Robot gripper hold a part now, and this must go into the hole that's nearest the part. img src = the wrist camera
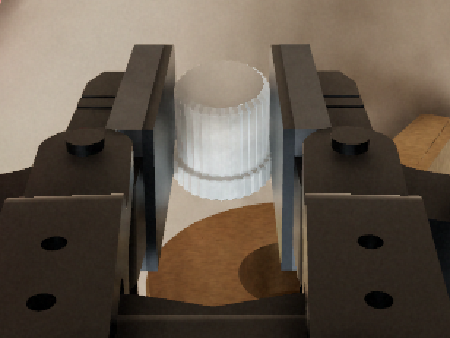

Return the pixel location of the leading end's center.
[223, 168]

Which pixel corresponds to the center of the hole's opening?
[299, 272]

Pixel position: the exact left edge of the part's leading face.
[171, 167]

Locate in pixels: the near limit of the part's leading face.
[221, 203]

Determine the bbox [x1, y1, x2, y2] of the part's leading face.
[171, 136, 274, 203]

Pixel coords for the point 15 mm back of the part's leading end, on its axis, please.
[223, 98]

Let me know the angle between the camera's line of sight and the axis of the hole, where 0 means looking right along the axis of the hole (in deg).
58°

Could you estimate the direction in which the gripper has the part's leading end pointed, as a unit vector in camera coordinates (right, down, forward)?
[-0.01, 0.88, 0.48]

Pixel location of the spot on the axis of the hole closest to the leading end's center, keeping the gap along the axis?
[300, 174]

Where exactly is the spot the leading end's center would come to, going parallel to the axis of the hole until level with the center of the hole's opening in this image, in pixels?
[224, 265]

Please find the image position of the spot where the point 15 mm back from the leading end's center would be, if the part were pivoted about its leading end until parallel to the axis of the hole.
[222, 88]

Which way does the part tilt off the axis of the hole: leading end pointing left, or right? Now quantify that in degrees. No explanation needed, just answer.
Left, 1°

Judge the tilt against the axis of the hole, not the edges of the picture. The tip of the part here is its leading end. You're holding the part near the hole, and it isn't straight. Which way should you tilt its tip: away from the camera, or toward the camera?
toward

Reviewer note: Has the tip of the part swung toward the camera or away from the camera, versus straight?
The tip has swung 14° away from the camera.

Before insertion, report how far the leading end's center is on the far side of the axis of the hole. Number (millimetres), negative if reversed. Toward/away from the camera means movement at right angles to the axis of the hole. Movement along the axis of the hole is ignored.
2.3

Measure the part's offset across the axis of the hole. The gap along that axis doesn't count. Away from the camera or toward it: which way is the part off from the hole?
away

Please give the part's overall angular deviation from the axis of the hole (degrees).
14°
